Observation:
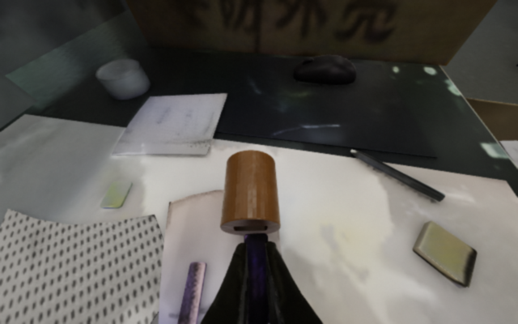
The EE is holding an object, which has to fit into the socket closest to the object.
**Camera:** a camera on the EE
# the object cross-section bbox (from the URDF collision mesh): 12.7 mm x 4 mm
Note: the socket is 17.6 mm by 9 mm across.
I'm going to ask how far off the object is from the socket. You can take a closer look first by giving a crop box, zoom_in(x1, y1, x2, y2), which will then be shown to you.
zoom_in(190, 164, 350, 324)
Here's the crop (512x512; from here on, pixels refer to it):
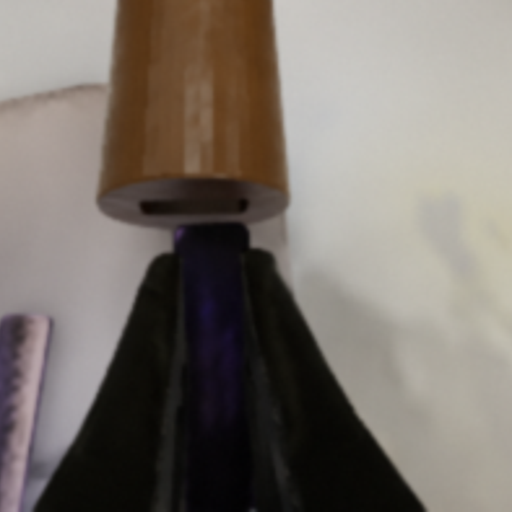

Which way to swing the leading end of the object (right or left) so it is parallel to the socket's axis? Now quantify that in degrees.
Right, 2 degrees

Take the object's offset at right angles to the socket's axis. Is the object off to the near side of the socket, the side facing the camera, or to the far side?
far

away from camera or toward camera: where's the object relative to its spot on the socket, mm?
away from camera, 3.7 mm

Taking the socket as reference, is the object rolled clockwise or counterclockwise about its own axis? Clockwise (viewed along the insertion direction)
Clockwise

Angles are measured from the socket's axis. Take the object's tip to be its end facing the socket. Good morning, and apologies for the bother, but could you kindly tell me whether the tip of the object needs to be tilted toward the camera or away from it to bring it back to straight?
Away

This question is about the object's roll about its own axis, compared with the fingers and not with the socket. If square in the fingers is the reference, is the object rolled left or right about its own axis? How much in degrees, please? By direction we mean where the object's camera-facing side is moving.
Right, 7 degrees

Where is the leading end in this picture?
[210, 223]

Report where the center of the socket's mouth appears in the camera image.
[194, 207]

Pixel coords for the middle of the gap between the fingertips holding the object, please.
[212, 278]

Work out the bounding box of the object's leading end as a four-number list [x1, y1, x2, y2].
[172, 220, 249, 225]

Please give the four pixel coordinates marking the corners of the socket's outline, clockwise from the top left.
[137, 200], [249, 198], [246, 213], [142, 215]

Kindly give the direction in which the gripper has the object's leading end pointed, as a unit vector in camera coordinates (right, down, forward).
[-0.04, -0.94, 0.34]

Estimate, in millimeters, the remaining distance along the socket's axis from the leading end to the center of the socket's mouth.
1.6 mm

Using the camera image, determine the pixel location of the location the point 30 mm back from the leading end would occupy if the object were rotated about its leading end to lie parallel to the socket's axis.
[213, 451]

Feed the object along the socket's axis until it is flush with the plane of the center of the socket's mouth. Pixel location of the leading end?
[210, 213]
